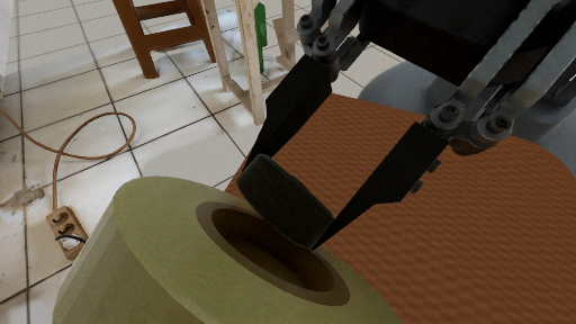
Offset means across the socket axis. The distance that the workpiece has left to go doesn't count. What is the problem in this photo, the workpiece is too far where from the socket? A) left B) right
A

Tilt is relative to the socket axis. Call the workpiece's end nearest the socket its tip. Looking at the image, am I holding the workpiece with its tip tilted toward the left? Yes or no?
Yes

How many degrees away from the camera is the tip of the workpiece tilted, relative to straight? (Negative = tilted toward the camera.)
-2°

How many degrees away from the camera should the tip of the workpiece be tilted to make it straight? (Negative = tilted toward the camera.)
2°

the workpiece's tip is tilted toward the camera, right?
yes

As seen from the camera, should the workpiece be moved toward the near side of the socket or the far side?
near

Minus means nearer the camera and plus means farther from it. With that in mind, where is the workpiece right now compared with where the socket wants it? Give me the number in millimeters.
+17.1 mm

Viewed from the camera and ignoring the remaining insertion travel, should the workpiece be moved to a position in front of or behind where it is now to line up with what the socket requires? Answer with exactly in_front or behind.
in_front
